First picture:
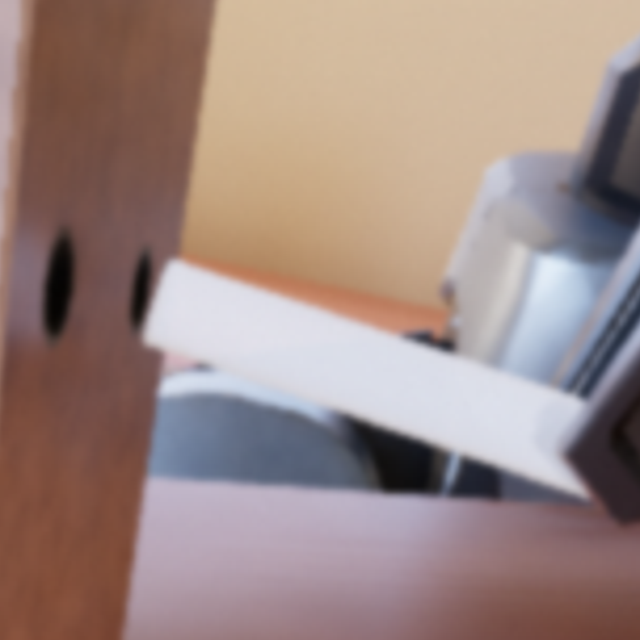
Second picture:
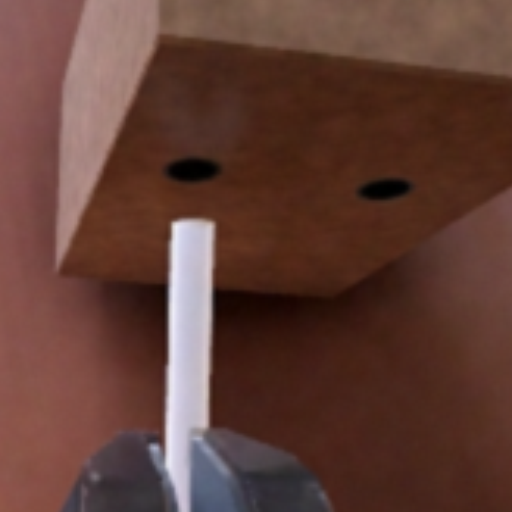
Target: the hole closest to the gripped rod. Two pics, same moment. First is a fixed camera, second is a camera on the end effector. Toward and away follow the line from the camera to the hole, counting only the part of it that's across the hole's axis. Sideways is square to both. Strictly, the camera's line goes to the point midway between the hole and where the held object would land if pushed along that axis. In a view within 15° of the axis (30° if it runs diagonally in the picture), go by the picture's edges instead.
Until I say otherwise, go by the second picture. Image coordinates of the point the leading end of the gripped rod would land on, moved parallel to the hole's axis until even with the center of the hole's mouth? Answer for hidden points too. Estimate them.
(193, 171)

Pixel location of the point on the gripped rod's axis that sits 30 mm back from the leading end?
(186, 463)

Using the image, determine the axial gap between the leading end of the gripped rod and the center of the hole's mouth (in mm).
6.8 mm

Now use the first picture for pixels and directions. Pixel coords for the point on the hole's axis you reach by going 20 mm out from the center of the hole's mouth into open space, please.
(366, 322)

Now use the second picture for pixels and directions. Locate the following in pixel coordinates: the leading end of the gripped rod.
(192, 223)

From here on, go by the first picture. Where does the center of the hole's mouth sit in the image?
(59, 288)

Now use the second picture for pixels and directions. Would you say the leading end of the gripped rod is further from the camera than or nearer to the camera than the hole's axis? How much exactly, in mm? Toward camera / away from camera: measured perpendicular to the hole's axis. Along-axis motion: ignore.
further, 0.2 mm

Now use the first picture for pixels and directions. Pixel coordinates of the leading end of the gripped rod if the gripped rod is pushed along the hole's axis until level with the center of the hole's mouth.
(59, 290)

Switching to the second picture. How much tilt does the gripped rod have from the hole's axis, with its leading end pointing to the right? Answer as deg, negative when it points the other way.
0

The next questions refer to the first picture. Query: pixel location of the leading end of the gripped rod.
(159, 301)

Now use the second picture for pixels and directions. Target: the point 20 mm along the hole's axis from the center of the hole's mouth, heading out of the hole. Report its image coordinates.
(189, 327)

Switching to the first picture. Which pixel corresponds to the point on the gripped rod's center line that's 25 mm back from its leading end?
(529, 429)

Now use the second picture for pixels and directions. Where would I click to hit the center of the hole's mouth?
(192, 170)

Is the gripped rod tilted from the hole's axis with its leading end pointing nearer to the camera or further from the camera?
nearer

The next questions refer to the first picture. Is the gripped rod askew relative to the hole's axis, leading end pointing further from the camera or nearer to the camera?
nearer

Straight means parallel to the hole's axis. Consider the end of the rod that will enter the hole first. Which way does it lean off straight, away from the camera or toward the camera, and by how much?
Toward the camera, 3°
